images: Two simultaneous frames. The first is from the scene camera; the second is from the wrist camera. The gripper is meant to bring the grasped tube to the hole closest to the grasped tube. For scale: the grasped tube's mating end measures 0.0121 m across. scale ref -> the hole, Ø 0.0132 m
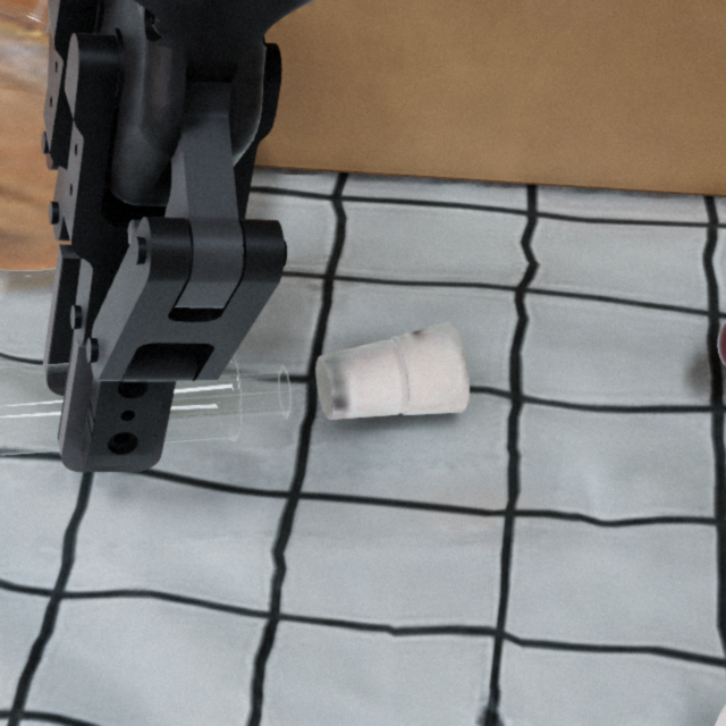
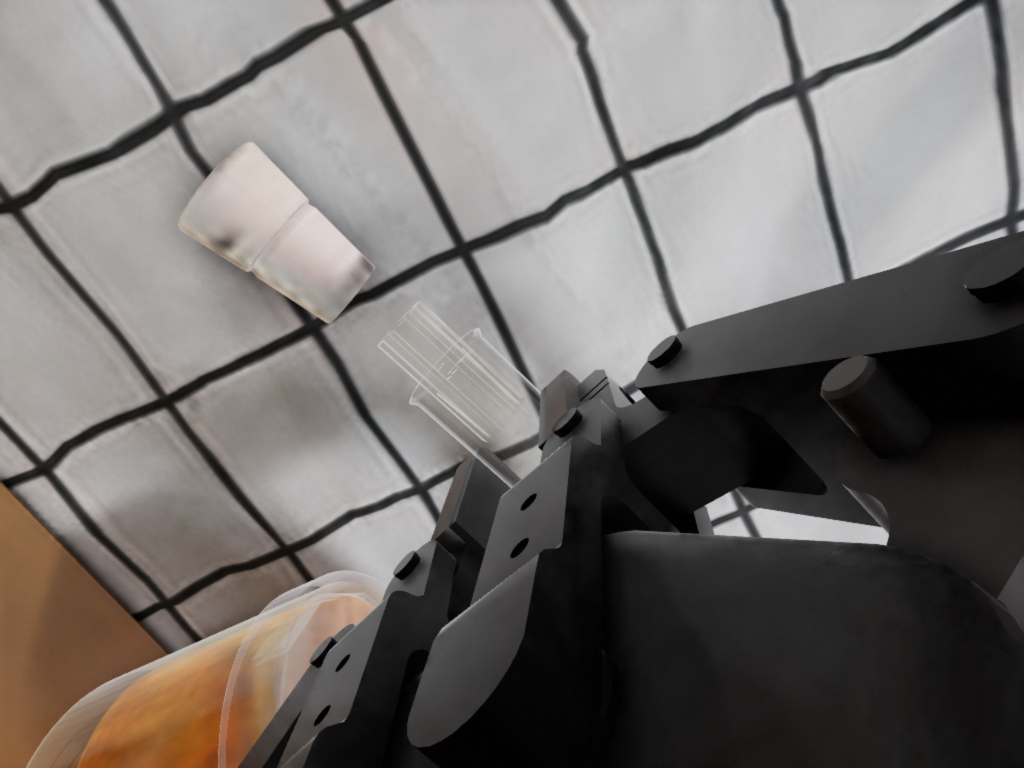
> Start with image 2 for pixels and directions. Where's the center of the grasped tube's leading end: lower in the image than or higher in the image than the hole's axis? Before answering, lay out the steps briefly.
Leading end at (398, 323), hole at (352, 296)
Gap along the axis ≈ 10.0 mm
Pushed straight in, it lands at (358, 290)
Its miss has a component of 7.9 px up in the image
Scale that way ≈ 5.05 px/mm
Offset = 7.9 / 5.05 = 1.6 mm
So: higher

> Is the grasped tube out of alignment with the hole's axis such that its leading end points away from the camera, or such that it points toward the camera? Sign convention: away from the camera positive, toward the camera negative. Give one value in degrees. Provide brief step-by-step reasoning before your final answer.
Leading end at (398, 323)
30 mm back along its center line: (505, 421)
If it were straight, that would be at (508, 413)
The difference has a component of 3.2 px toward the camera
At about 1.53 px/mm, that's 3.2 / 1.53 = 2.1 mm
Its rear end leans asin(2.1 / 30) = 4° that way, so its leading end points away from the camera
So: 4

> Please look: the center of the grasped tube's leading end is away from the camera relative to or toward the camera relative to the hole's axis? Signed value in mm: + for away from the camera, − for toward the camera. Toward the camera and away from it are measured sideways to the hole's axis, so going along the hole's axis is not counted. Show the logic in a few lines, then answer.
Image 2: leading end at (398, 323), hole at (352, 296)
Image 1: leading end at (284, 391), hole at (323, 387)
Let g be the gap along the axis, d the offset away from image 2's camera, and s the offset downward in image 2
s ≈ -1.6 mm
In image 2 it looks 10.2 mm out along the axis: 1.0 g - 0.05 d = 10.2
In image 1 it looks -0.6 mm across the axis (down is positive): 0.49 d - 0.87 s = -0.6
Solving: g = 10.0 mm, d = -4.1 mm
So: -4.1

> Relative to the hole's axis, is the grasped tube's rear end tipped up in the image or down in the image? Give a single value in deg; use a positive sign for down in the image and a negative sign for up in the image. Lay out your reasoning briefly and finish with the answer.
Leading end at (398, 323)
30 mm back along its center line: (505, 421)
If it were straight, that would be at (508, 413)
The difference has a component of 8.1 px down in the image
At about 4.73 px/mm, that's 8.1 / 4.73 = 1.7 mm
Its rear end leans asin(1.7 / 30) = 3° that way, so its leading end points up in the image
So: 3
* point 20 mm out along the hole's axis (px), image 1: (239, 401)
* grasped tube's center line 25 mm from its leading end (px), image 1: (176, 399)
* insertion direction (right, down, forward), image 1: [0.96, -0.15, 0.24]
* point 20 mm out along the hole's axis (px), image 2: (429, 358)
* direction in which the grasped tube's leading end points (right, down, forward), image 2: [-0.71, -0.66, -0.23]
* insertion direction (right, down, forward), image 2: [-0.73, -0.61, -0.30]
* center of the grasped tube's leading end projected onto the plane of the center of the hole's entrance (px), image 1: (327, 384)

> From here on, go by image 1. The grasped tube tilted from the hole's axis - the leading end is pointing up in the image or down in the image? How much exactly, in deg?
down, 5 degrees

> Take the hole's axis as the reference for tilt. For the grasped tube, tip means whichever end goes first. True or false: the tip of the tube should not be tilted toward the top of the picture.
False
